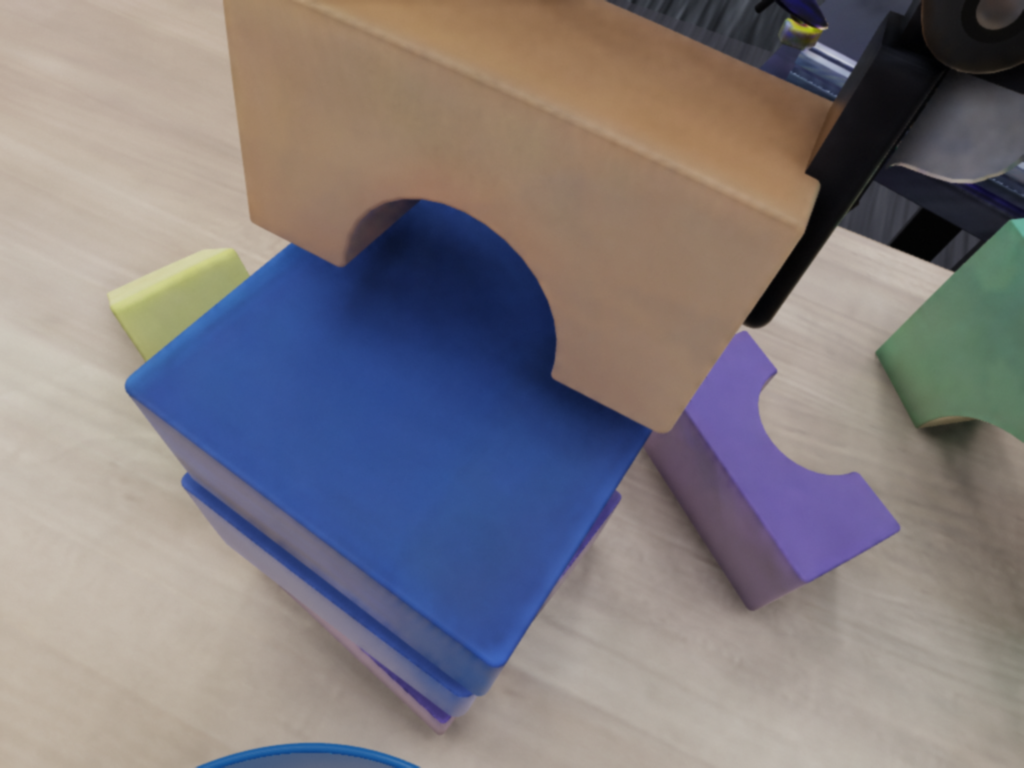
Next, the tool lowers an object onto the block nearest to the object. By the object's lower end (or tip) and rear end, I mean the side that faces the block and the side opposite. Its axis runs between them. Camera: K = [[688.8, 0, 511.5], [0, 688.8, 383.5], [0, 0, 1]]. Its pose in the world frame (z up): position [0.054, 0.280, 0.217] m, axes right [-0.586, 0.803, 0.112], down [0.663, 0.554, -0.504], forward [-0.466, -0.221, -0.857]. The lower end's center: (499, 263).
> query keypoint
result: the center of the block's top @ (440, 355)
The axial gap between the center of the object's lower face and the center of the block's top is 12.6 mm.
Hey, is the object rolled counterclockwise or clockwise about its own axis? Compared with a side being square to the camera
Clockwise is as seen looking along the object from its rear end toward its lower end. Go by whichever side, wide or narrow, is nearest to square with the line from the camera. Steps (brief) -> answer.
Across its lower end, its midline runs from (319, 173) to (699, 362)
Square to the camera, that would run from (284, 208) to (707, 315)
So it's rolled about 19° clockwise
=> clockwise
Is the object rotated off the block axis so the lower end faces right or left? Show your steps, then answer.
Lower end at (499, 263)
30 mm back along its center line: (539, 99)
If it were straight, that would be at (521, 117)
The difference has a component of 17.6 px right
At about 7.28 px/mm, that's 17.6 / 7.28 = 2.4 mm
Its rear end leans asin(2.4 / 30) = 5° that way, so its lower end points left
=> left
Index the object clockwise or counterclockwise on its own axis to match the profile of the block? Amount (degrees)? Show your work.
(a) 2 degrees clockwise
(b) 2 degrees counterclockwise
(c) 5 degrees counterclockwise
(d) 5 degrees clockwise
Across its lower end, its midline runs from (319, 173) to (699, 362)
Matched to the block, that would run from (331, 165) to (692, 375)
So it's rolled about 5° counterclockwise
=> d
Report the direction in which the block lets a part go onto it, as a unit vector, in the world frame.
[0.00, 0.00, -1.00]
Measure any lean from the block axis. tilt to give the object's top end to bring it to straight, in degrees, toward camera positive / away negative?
+9°
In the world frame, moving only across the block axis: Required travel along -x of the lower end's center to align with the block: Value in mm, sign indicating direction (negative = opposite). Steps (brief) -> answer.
Move right ≈ -8.8 mm, along [-0.55, 0.84, 0.00]
Move farther from the camera ≈ -11.9 mm, along [-0.84, -0.55, 0.00]
x: -8.8 × -0.55 + -11.9 × -0.84 = 14.8 mm
=> -14.8
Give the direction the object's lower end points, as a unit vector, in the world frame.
[0.18, 0.02, -0.98]
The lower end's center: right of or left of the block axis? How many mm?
right, 8.8 mm
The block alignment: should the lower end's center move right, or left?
left
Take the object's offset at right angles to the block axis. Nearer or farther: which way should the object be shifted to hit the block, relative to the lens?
Nearer
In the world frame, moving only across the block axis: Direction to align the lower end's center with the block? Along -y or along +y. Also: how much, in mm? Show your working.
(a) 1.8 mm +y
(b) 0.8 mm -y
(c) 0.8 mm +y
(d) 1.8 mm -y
Move right ≈ -8.8 mm, along [-0.55, 0.84, 0.00]
Move farther from the camera ≈ -11.9 mm, along [-0.84, -0.55, 0.00]
y: -8.8 × 0.84 + -11.9 × -0.55 = -0.8 mm
=> b
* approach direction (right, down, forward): [-0.11, 0.50, 0.86]
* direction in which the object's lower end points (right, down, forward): [-0.20, 0.63, 0.75]
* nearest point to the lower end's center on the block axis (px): (441, 313)
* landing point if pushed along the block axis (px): (493, 306)
